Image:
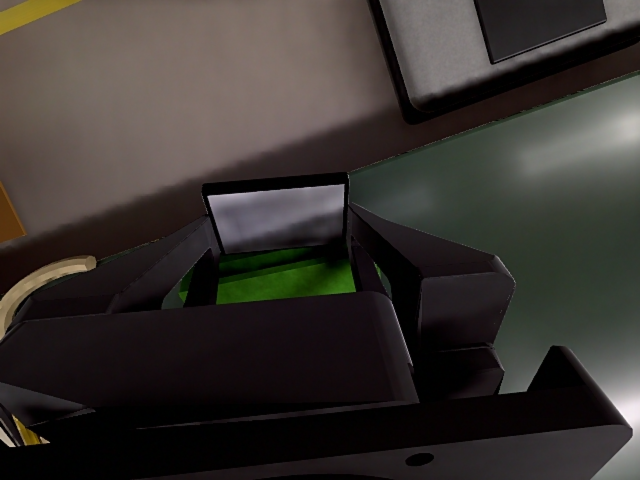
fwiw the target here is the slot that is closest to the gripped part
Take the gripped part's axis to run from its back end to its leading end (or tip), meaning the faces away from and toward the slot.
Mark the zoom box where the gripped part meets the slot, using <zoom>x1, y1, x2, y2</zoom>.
<zoom>130, 120, 420, 410</zoom>
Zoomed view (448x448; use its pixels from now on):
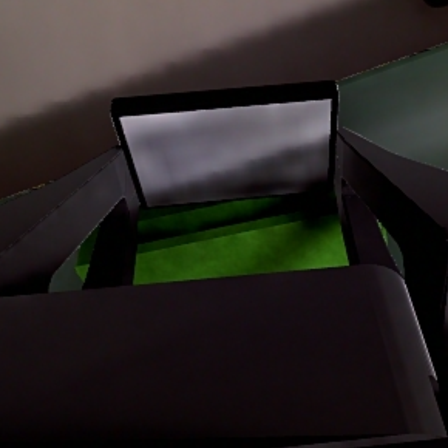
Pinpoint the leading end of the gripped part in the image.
x=238, y=194
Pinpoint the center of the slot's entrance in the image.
x=209, y=217
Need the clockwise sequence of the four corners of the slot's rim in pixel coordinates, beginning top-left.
x=116, y=226, x=305, y=186, x=309, y=209, x=112, y=249
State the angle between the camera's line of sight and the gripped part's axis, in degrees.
42°
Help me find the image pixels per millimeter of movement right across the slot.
3.7
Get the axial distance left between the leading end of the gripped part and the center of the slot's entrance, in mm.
5 mm
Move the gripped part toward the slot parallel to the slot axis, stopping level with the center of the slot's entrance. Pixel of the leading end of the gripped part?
x=243, y=207
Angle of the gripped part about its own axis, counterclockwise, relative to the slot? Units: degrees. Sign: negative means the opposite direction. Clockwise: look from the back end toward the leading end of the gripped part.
0
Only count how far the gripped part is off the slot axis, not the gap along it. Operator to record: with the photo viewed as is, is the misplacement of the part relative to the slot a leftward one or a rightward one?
Rightward
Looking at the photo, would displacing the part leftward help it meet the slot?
Yes
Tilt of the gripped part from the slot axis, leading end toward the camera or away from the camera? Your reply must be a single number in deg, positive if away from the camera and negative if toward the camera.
+8
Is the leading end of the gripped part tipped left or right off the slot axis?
left
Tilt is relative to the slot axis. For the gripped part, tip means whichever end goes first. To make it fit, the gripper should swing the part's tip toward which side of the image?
Right
